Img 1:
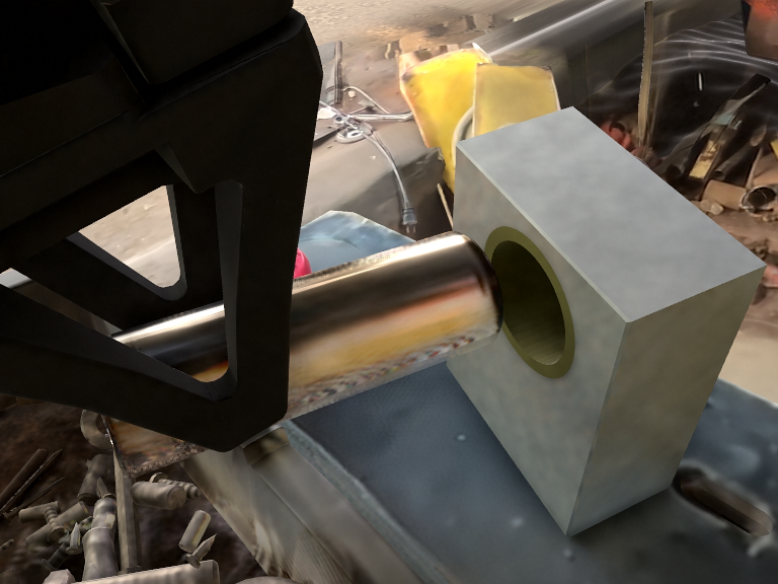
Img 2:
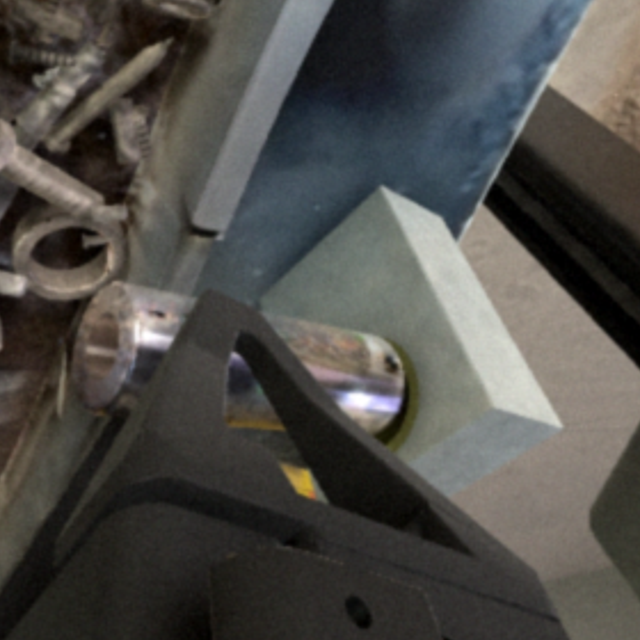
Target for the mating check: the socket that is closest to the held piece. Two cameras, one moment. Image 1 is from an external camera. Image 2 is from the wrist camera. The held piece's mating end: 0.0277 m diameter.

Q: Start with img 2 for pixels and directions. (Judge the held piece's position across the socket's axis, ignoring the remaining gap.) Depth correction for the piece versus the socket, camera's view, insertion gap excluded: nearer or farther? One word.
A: farther

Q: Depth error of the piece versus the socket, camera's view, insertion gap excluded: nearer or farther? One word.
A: nearer

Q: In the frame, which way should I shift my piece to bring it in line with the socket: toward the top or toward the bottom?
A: bottom

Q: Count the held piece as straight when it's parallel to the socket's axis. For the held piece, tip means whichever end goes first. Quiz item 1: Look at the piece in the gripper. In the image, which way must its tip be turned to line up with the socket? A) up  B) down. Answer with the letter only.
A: B

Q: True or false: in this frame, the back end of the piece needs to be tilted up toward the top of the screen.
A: True
